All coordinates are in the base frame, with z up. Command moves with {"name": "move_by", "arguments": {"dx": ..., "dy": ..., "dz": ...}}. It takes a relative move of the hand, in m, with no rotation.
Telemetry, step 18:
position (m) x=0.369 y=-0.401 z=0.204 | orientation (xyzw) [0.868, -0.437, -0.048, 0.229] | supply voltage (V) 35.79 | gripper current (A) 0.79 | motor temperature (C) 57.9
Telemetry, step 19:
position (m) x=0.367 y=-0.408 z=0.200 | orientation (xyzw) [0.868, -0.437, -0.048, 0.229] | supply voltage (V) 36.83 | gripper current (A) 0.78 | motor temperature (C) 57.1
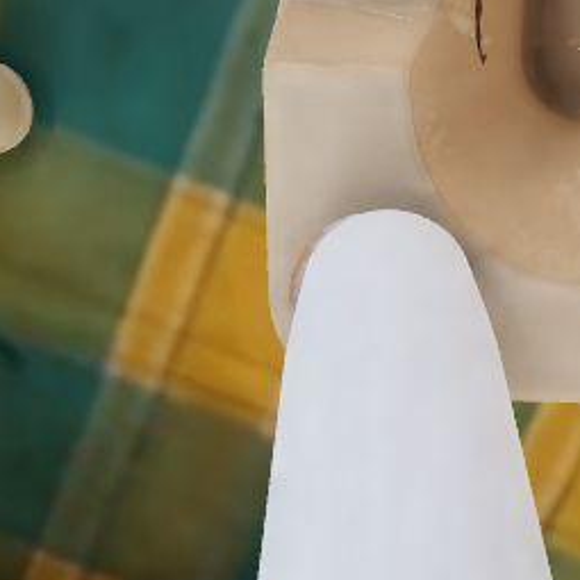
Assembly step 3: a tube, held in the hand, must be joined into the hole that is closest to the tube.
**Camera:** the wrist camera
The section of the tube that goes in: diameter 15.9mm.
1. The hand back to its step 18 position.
{"name": "move_by", "arguments": {"dx": 0.002, "dy": 0.007, "dz": 0.004}}
